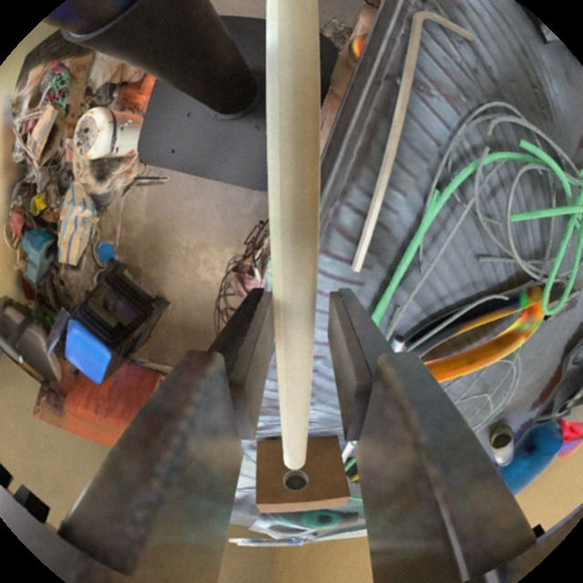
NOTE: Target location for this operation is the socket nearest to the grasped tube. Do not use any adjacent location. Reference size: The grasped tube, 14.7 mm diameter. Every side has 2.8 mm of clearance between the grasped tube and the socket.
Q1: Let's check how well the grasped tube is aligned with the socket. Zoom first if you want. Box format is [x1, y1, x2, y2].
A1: [230, 420, 340, 530]
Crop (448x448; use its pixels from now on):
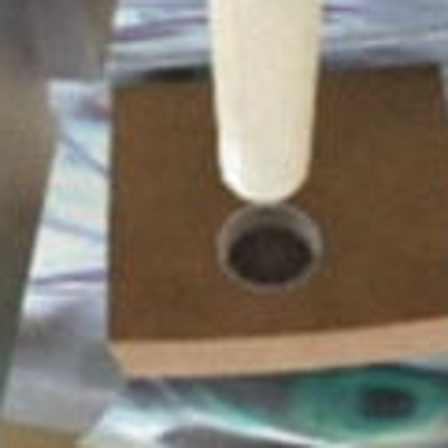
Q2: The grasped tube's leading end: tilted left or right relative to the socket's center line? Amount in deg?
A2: left, 0.9 degrees
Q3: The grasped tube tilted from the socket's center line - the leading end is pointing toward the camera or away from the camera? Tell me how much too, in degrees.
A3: away, 1.8 degrees
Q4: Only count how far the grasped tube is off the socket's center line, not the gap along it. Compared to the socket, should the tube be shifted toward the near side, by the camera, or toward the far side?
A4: Toward the far side, 5.8 mm.
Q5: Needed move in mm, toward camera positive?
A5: -5.8 mm
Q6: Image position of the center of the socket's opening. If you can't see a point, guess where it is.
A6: (269, 245)
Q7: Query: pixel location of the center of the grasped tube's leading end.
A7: (264, 166)
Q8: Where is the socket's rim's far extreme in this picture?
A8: (267, 205)
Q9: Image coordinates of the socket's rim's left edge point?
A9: (221, 247)
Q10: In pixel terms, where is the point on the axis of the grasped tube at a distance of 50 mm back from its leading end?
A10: (264, 27)
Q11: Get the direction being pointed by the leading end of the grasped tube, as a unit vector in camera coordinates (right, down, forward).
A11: [0.01, 0.88, 0.48]
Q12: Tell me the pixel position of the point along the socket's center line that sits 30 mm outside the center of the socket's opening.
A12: (267, 196)
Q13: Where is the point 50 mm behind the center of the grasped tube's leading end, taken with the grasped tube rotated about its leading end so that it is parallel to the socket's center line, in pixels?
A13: (258, 18)
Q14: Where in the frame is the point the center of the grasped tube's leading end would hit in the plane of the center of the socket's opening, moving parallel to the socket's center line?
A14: (268, 268)
